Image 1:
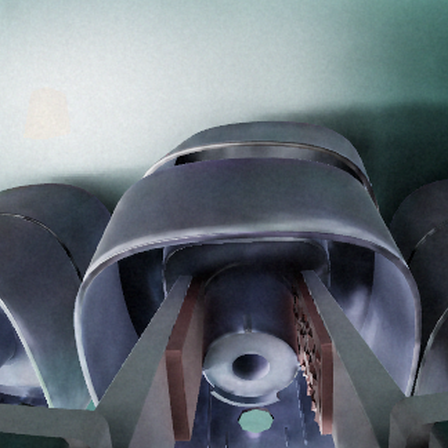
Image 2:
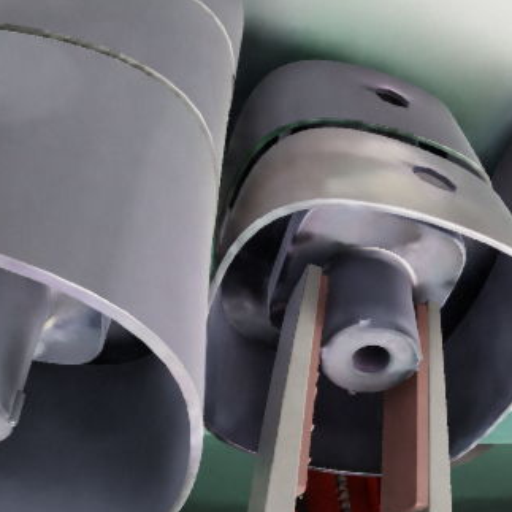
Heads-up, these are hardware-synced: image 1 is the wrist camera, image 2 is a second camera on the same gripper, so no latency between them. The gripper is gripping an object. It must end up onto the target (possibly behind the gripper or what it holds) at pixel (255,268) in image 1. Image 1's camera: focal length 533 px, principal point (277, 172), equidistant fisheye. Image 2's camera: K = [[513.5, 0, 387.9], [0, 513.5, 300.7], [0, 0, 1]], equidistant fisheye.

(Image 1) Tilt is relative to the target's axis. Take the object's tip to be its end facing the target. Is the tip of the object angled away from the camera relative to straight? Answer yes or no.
no

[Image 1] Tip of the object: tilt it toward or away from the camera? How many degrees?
Away, 6°

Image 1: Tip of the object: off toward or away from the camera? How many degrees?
Toward, 6°

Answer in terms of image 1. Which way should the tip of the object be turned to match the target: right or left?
Right

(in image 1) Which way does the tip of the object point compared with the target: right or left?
Left

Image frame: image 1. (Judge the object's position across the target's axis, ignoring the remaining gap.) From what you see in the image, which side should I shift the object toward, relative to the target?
The right

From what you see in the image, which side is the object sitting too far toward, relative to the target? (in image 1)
The left
